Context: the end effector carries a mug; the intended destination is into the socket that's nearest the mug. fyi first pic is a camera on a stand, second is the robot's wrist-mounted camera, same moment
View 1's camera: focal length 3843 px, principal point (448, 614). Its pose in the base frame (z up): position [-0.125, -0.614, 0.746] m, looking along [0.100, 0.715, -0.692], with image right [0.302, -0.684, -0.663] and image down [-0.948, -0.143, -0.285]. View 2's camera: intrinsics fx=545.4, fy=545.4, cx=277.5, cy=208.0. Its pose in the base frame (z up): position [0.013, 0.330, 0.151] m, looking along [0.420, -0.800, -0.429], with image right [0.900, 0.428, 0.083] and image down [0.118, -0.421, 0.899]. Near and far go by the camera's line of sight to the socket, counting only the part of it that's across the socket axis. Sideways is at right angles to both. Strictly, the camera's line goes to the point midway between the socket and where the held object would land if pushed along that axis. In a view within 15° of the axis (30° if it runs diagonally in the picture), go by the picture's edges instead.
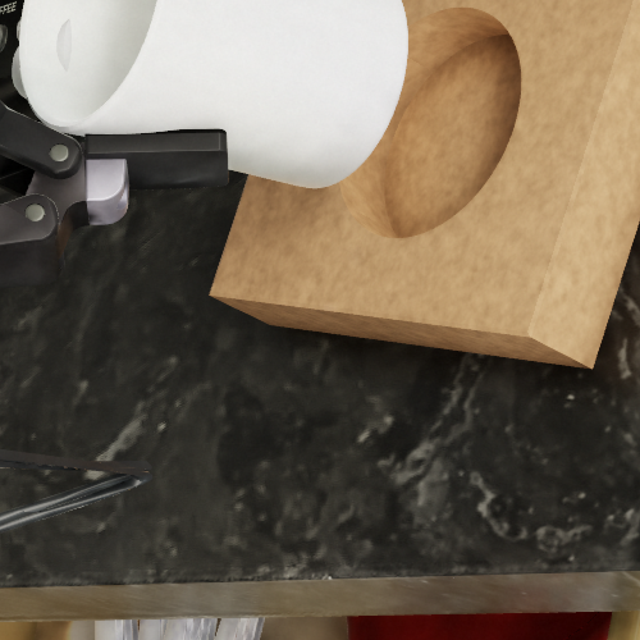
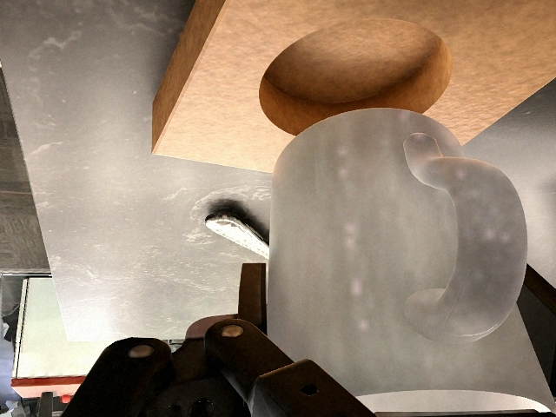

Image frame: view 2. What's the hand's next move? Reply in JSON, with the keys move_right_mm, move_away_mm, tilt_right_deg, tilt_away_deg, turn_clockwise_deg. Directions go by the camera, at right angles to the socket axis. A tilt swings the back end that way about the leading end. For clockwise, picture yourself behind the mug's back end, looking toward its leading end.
{"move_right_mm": 1.0, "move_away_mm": 0.6, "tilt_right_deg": 1, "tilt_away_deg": 11, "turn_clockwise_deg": 0}
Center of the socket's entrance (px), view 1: (427, 122)
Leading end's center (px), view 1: (342, 78)
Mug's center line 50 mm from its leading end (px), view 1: (195, 32)
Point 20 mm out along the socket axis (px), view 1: (380, 95)
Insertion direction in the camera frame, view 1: [0.66, 0.28, 0.69]
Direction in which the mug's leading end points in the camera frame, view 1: [0.78, 0.17, 0.60]
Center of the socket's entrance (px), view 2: (354, 89)
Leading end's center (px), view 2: (365, 173)
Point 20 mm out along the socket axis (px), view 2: (362, 135)
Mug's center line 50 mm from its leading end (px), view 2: (385, 307)
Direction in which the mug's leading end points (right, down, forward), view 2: [-0.02, -0.81, 0.59]
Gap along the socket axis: 35.6 mm
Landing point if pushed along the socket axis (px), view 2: (351, 89)
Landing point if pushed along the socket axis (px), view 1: (426, 126)
